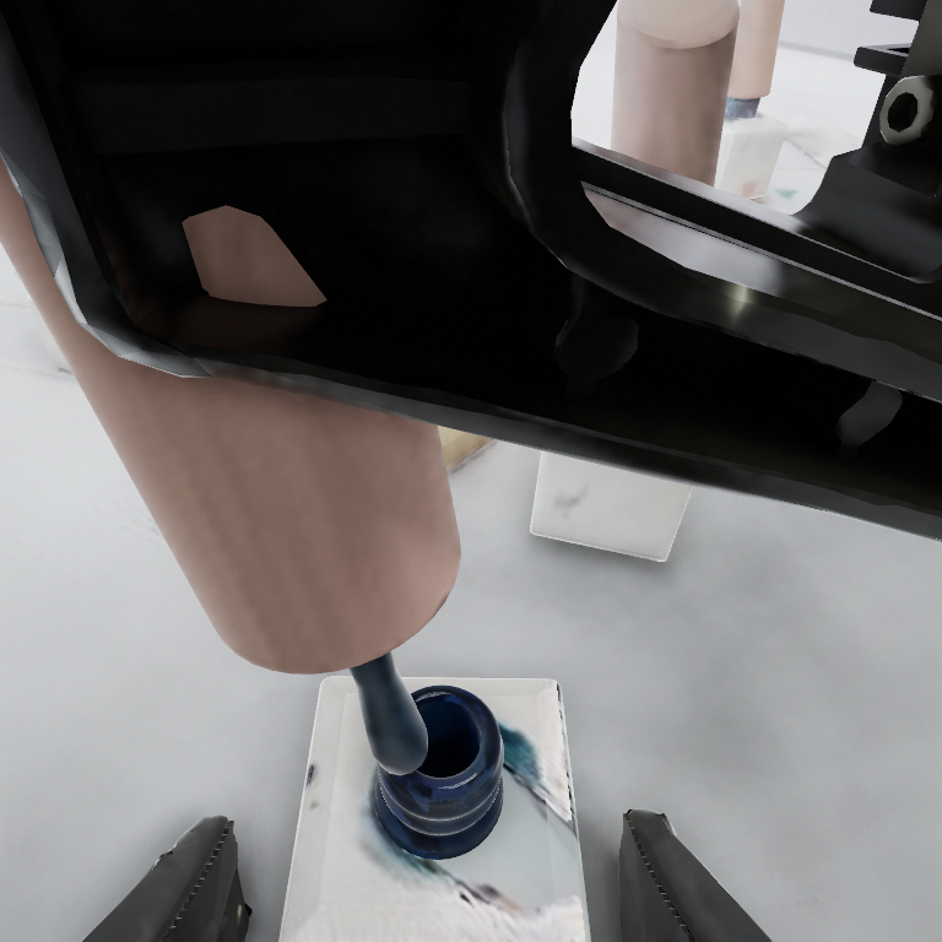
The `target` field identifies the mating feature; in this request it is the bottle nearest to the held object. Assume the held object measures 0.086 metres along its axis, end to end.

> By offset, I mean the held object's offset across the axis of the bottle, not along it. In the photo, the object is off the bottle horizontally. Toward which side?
The left side
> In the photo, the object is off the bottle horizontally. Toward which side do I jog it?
The right side
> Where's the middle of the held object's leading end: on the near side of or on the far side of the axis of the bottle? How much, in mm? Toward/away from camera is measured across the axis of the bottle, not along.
4.1 mm to the near side
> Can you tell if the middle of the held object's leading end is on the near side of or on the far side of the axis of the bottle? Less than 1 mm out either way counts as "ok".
Near side
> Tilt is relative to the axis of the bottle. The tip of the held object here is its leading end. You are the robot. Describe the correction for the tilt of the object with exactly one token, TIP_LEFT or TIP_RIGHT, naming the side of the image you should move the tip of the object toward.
TIP_LEFT
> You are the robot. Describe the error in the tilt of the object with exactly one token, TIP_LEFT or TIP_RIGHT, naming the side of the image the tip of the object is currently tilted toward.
TIP_RIGHT
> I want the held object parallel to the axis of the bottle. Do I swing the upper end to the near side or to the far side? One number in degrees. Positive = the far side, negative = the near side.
-1
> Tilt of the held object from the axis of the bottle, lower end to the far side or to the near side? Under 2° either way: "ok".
ok
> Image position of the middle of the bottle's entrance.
(441, 734)
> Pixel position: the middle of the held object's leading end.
(404, 755)
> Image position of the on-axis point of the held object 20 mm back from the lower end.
(354, 614)
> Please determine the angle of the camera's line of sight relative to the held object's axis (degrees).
28
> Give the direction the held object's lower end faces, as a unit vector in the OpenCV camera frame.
[0.11, 0.74, 0.66]
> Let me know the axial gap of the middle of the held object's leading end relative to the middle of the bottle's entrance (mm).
4.7
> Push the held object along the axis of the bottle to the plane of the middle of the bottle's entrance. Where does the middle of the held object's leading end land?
(405, 779)
